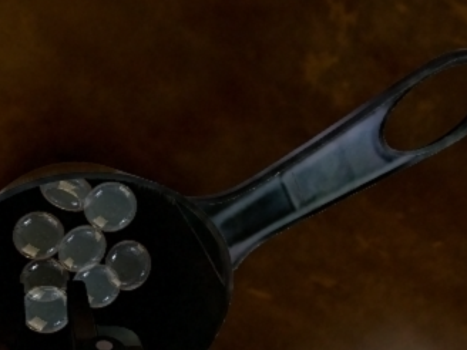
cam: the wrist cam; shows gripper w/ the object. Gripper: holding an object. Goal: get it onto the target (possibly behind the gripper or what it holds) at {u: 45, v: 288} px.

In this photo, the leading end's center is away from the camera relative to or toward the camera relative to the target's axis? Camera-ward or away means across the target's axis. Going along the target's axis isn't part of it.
Away

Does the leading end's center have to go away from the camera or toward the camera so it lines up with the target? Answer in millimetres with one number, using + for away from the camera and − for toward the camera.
-4.8

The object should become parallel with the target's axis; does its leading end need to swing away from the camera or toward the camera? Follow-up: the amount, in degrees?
1° toward

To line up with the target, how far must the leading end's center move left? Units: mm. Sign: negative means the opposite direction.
+0.1

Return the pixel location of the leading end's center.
(46, 303)

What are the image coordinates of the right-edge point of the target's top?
(60, 287)

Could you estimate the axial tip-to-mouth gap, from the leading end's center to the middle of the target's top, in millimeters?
3.0

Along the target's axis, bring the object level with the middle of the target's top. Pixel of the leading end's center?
(46, 298)
